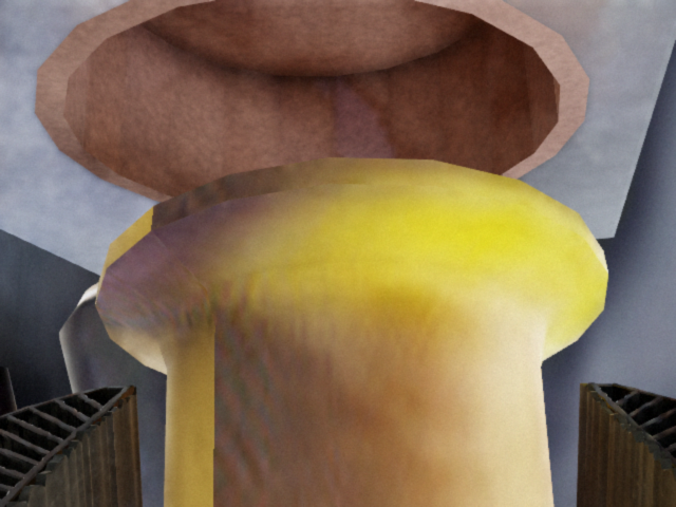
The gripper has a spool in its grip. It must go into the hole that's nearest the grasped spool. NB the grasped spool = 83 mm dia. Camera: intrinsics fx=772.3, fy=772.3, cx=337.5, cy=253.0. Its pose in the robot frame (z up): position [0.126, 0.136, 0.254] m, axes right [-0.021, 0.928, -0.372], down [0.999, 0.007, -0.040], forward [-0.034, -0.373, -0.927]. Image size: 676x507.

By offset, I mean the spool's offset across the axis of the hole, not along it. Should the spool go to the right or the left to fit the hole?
It should go to the left.

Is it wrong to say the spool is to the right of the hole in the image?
No
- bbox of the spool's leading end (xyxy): [103, 158, 603, 386]
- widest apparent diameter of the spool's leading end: 502 px
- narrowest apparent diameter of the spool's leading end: 226 px

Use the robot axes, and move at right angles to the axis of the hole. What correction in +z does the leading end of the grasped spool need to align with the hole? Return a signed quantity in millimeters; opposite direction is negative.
6
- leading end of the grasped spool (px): (351, 303)
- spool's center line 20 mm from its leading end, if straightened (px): (354, 421)

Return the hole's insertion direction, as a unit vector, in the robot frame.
[-0.97, -0.13, -0.22]

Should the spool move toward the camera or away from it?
toward

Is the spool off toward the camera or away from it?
away

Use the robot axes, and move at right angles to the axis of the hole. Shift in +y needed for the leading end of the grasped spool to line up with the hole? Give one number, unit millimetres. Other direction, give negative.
-4
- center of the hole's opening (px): (314, 135)

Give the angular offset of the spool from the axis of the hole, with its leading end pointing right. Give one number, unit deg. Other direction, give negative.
-0.4

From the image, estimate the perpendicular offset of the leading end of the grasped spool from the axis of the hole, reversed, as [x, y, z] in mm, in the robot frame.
[-0.9, -3.8, 6.3]

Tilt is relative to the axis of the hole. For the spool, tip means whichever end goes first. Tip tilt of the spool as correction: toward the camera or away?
As correction, the tip should be tilted 12.9° toward the camera.

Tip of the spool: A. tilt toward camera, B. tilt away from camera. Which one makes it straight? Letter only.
A
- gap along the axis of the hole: 30 mm
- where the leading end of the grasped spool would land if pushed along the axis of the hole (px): (347, 145)
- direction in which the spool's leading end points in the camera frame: [-0.03, -0.87, 0.49]
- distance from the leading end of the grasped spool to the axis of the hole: 7 mm
